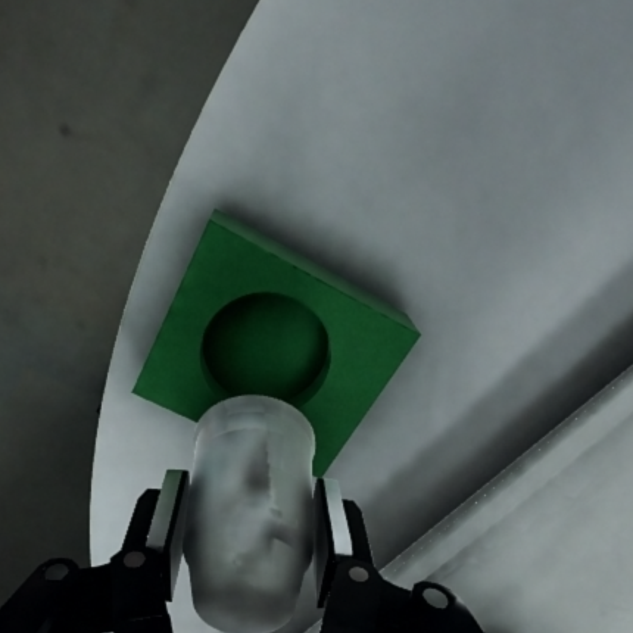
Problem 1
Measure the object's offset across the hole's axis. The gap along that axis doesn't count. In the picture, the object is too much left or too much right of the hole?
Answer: Too much left
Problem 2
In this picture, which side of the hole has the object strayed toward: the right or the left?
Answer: It has strayed toward the left.
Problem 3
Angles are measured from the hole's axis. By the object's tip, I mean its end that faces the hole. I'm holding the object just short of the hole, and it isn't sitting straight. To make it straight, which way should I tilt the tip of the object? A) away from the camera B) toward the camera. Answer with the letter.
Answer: A
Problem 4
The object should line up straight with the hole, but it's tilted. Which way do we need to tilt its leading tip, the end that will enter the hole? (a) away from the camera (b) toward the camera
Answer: a
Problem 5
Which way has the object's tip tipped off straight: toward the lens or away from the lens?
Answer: Toward the lens, by 12°.
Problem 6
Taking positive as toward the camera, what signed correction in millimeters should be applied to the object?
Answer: +28.6 mm
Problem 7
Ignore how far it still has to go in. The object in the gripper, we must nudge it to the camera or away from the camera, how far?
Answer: To the camera, 28.6 mm.
